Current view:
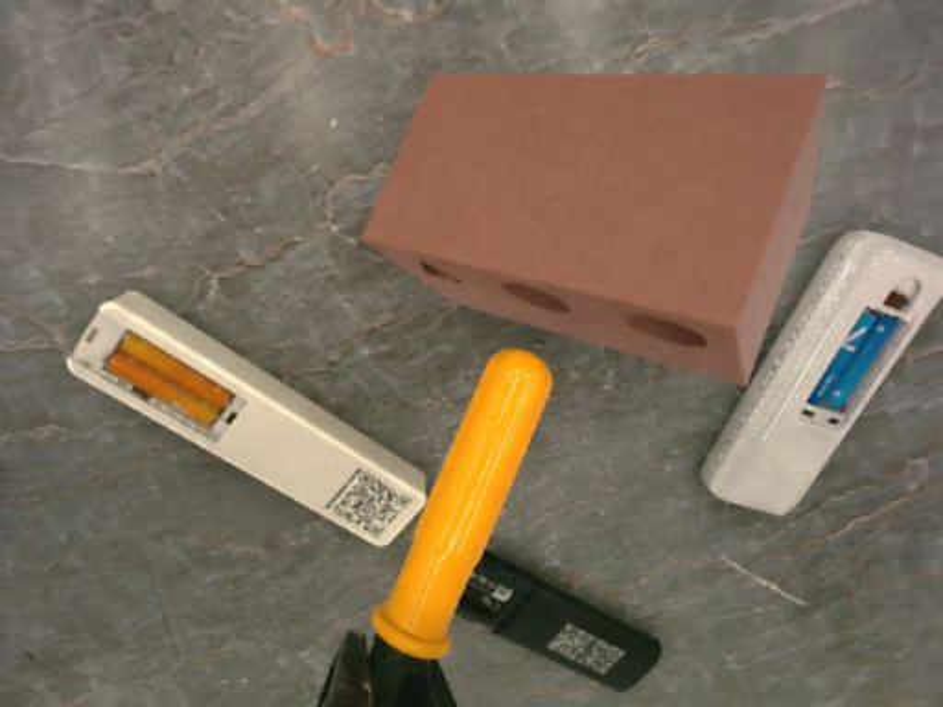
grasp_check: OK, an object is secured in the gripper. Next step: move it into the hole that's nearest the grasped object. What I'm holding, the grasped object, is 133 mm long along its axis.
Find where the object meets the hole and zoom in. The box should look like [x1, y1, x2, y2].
[330, 210, 770, 650]
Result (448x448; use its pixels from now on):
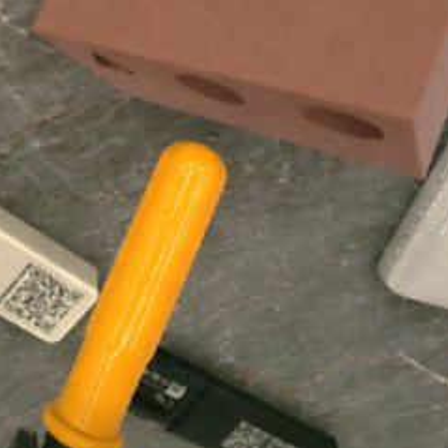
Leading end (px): x=202, y=145
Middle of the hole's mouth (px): x=209, y=89
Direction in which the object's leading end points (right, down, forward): [0.40, -0.91, 0.10]
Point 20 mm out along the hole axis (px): x=179, y=166
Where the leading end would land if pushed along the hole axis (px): x=222, y=96

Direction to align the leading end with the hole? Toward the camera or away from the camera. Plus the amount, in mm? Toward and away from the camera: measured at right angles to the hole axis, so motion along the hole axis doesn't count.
Toward, 2.1 mm

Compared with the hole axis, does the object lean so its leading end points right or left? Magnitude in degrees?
Right, 2°

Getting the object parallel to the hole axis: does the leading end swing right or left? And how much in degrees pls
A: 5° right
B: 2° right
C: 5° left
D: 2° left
D
